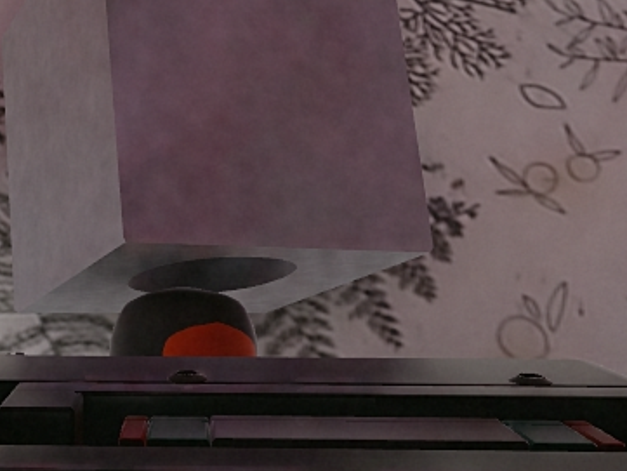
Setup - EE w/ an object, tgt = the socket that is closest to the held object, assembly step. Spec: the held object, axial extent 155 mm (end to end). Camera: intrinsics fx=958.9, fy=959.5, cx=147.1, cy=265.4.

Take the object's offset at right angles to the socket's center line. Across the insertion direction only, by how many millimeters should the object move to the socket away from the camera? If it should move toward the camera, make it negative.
+3 mm

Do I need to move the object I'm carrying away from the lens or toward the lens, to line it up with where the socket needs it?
I need to move it away from the lens.

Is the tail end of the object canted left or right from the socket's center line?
Left

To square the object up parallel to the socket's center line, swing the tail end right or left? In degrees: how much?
Right, 4.2°

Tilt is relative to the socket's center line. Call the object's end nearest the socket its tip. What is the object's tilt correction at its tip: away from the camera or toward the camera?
The tip needs 1.7° toward the camera.

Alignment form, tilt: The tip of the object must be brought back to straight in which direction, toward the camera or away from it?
The tip must be brought back 1.7° toward the camera.

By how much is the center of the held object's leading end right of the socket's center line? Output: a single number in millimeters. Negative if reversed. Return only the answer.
-5

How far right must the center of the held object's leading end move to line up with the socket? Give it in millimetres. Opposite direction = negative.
5

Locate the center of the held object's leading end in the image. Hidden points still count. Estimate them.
(182, 291)

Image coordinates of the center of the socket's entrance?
(211, 276)

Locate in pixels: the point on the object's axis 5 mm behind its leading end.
(182, 323)

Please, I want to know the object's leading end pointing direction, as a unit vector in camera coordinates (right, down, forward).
[0.00, -0.97, 0.25]

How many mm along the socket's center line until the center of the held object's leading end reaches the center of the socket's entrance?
2 mm

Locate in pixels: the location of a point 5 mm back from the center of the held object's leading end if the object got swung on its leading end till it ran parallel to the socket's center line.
(184, 323)

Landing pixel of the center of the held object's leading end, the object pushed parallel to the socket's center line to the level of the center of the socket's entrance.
(180, 276)
